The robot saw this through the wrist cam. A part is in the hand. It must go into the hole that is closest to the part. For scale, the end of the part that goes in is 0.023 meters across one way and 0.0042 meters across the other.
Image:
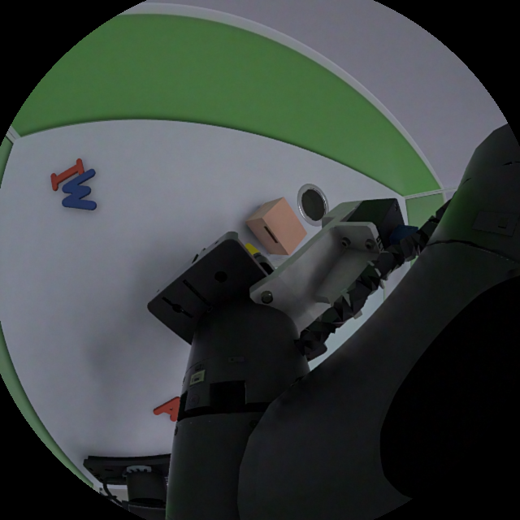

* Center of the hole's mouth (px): [271, 234]
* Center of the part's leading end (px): [256, 249]
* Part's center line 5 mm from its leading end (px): [253, 252]
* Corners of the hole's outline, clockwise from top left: [263, 226], [266, 226], [278, 243], [275, 243]
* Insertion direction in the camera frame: [0.62, -0.70, 0.34]
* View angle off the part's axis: 68°
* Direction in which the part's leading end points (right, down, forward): [0.63, -0.70, 0.35]
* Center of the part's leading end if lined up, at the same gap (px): [257, 249]
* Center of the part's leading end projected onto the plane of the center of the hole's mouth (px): [270, 234]
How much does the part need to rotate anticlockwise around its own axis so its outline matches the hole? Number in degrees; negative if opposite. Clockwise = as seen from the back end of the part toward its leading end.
-27
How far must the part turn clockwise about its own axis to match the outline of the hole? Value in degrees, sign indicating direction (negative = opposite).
27
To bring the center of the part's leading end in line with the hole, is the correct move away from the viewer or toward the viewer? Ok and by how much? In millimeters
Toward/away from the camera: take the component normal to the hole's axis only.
Can't tell exactly from this view: somewhere between 9.0 mm toward and 1.0 mm away. A closer look or another angle would help.
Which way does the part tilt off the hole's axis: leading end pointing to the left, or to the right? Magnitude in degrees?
0°
